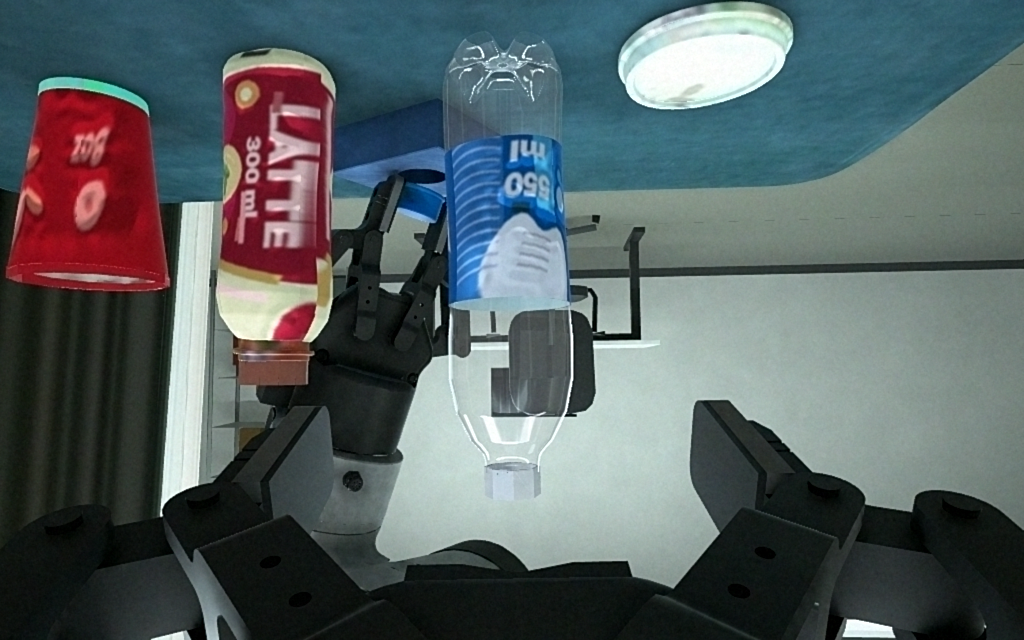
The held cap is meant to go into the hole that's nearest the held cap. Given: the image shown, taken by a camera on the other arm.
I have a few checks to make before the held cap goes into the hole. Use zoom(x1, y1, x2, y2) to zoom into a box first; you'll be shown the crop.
zoom(370, 120, 470, 220)
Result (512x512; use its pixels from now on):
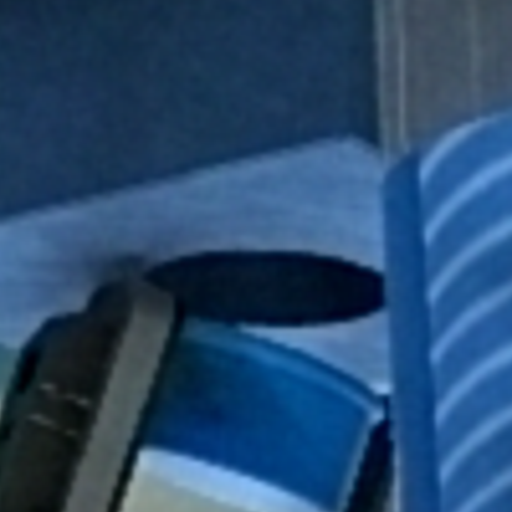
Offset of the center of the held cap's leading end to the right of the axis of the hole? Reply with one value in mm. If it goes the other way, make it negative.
-0.1
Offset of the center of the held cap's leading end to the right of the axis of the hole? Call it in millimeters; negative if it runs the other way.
-0.1
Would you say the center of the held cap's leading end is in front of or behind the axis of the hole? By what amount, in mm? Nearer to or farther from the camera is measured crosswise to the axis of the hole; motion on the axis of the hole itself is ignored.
Hard to tell from this view: probably between 7.0 mm in front and 3.0 mm behind. A closer look or another angle would help.
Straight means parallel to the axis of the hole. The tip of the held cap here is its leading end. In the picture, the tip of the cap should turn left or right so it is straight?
left
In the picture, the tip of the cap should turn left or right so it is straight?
left
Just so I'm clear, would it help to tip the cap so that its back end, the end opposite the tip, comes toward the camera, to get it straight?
Yes
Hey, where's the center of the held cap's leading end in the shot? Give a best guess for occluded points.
[269, 360]
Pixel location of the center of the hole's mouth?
[269, 289]
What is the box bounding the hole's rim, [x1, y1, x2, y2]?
[139, 248, 397, 327]
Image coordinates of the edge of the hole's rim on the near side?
[269, 248]
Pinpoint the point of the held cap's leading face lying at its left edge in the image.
[147, 318]
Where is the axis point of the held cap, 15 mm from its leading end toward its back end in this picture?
[233, 469]
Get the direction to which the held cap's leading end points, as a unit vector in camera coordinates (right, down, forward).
[0.30, -0.95, 0.06]
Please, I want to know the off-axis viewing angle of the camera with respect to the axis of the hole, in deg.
73°
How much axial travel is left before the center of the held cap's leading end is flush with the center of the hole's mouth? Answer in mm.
10.4 mm
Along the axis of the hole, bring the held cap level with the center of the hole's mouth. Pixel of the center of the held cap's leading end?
[269, 282]
